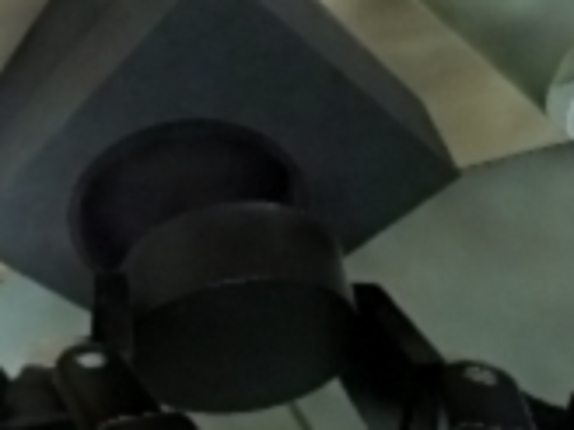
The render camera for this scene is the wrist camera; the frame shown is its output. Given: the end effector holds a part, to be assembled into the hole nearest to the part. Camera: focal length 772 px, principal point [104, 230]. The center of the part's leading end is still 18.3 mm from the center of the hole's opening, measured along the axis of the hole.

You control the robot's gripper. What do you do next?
Swing the part's rear end 5.3° nearer to the camera, pivoting on its leading end. Shift the part 8 mm to the left and 3 mm nearer to the camera. Then slide it straight in.
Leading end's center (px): [227, 280]
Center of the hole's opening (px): [186, 219]
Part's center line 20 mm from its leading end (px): [240, 356]
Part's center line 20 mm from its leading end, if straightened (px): [237, 351]
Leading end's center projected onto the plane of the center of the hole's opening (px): [219, 225]
